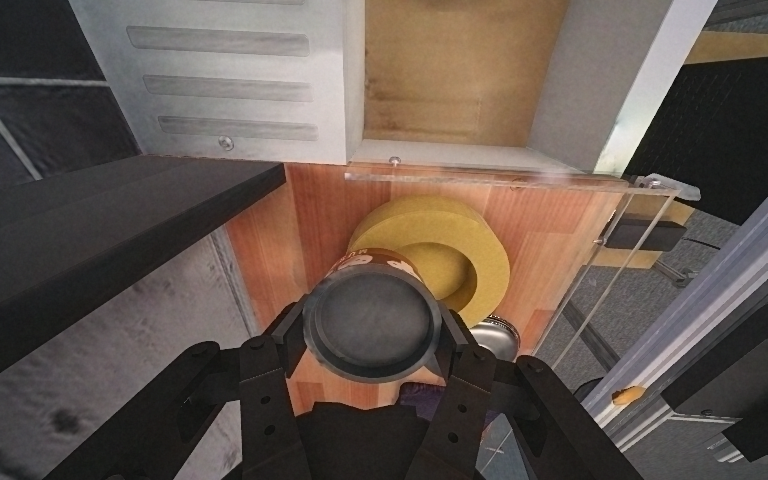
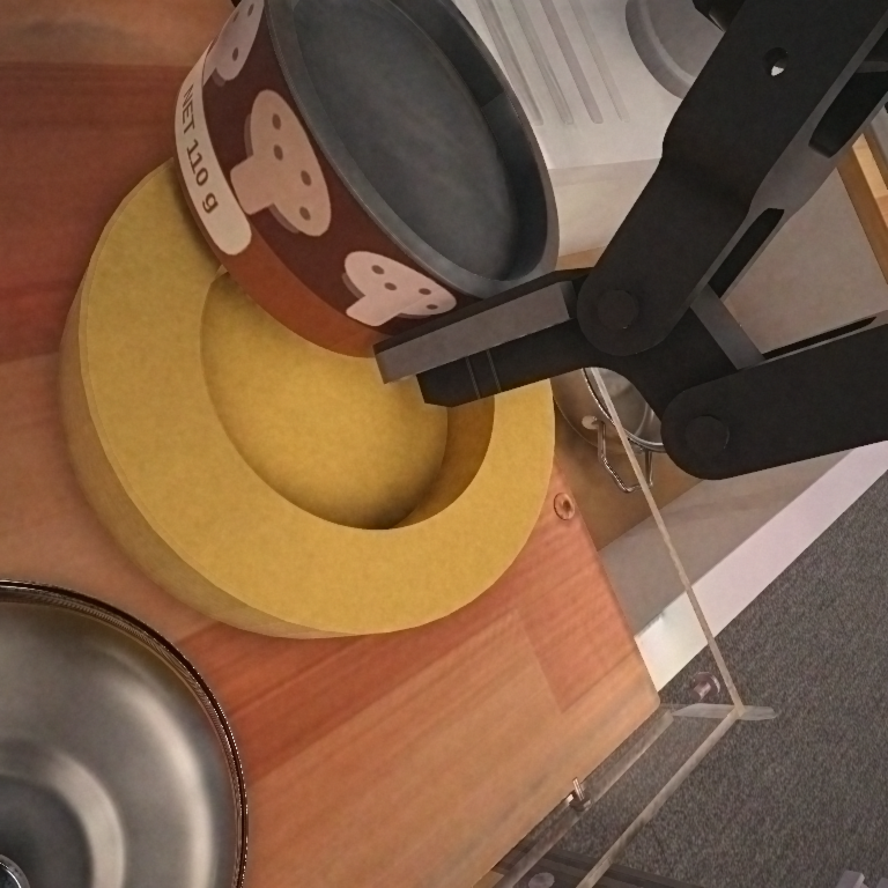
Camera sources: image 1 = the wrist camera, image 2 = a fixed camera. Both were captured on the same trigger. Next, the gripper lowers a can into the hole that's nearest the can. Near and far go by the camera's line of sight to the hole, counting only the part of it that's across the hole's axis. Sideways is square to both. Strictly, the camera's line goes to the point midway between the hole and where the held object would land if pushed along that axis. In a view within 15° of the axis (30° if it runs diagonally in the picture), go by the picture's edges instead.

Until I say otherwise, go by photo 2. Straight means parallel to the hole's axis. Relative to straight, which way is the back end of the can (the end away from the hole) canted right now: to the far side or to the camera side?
Far side
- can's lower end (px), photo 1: (374, 295)
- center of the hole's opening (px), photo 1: (423, 287)
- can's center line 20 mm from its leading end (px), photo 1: (372, 315)
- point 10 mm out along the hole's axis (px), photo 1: (424, 298)
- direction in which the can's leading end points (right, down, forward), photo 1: [0.02, -0.30, 0.95]
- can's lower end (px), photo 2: (322, 207)
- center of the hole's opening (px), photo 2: (365, 366)
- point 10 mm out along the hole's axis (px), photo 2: (391, 348)
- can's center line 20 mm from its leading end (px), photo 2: (395, 149)
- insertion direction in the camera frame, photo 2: [-0.57, 0.25, 0.78]
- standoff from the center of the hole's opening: 9.1 mm
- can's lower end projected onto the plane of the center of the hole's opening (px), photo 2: (302, 230)
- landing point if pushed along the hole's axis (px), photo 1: (375, 285)

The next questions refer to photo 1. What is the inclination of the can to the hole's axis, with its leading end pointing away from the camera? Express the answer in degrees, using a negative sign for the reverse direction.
+14

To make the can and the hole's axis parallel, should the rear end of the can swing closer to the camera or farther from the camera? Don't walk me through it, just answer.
farther
